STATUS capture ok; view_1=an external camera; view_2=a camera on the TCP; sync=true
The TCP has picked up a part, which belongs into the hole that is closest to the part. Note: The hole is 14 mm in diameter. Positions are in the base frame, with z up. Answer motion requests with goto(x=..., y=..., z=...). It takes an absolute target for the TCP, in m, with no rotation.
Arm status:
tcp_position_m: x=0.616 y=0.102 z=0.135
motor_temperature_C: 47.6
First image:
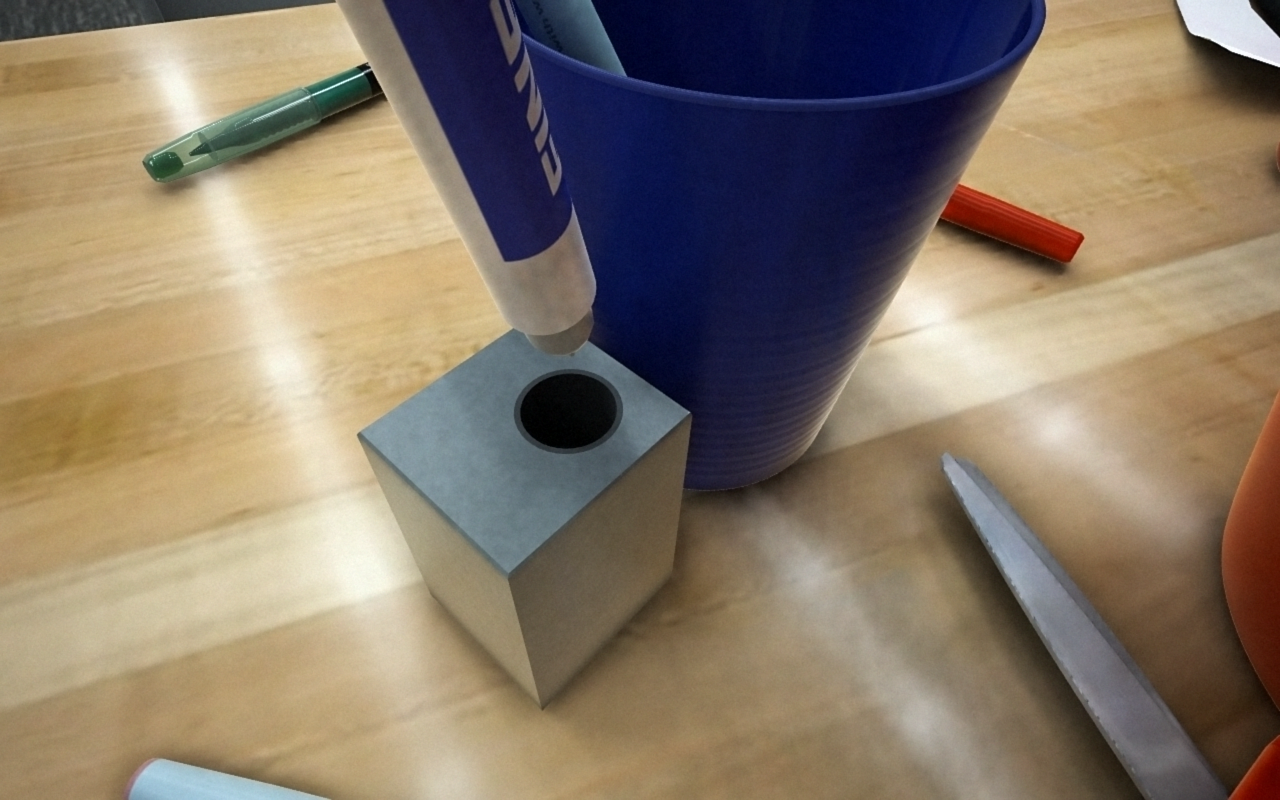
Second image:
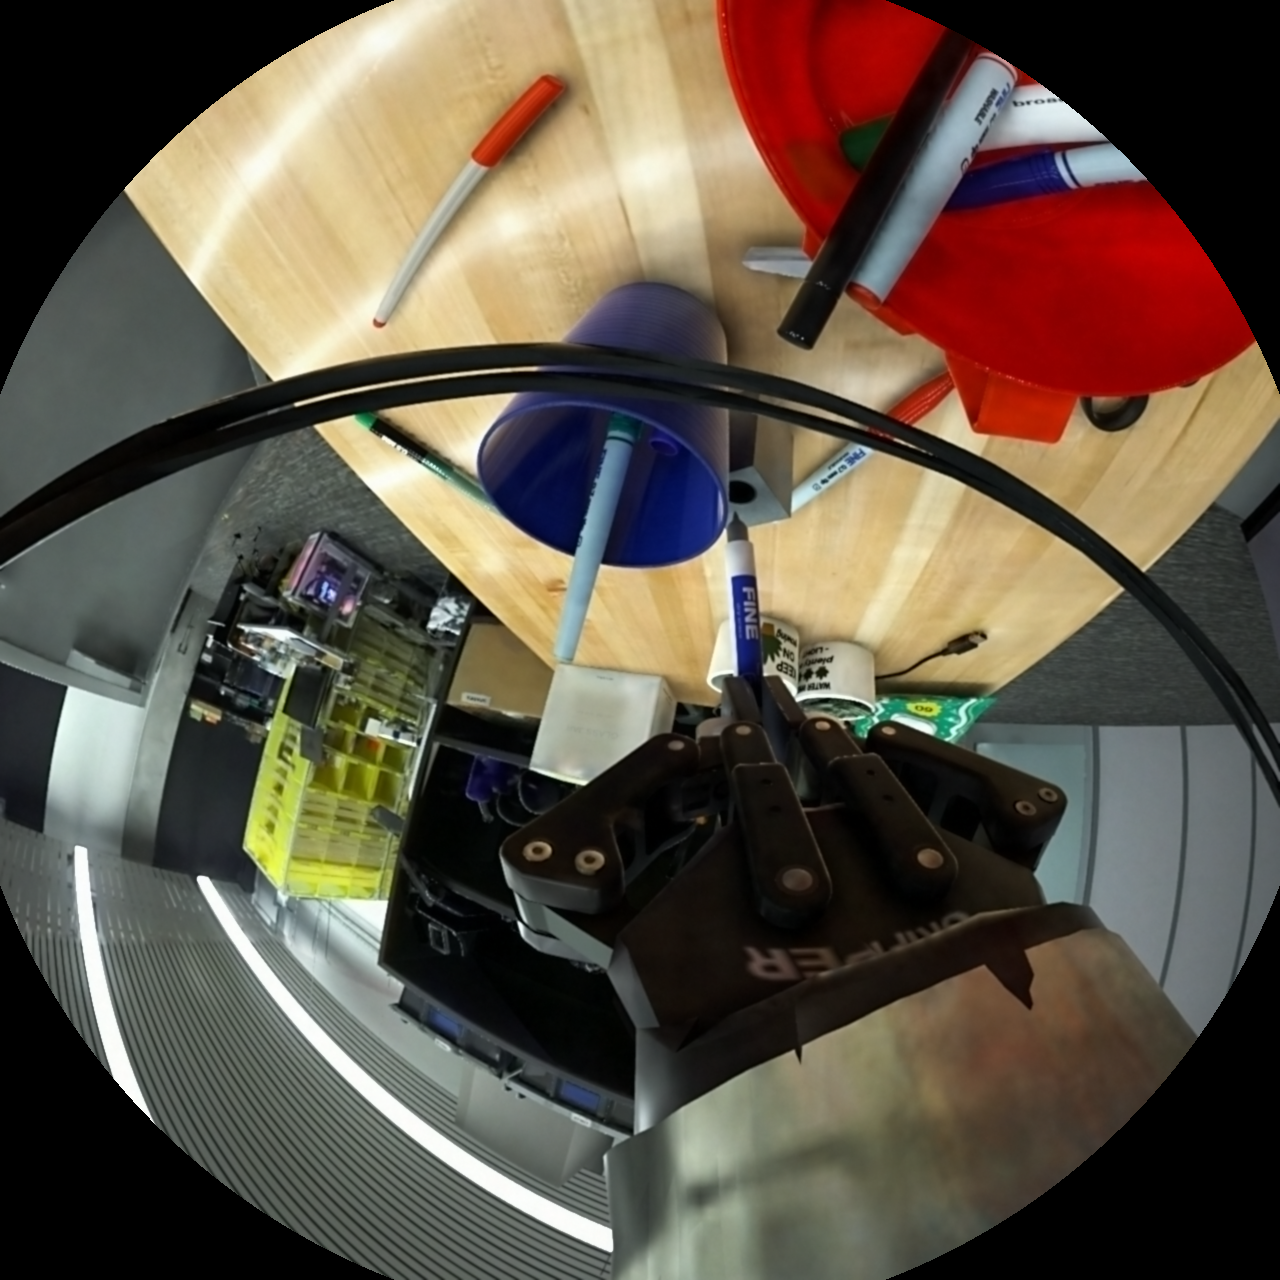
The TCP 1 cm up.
goto(x=0.616, y=0.102, z=0.145)

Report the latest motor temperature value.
47.6 C
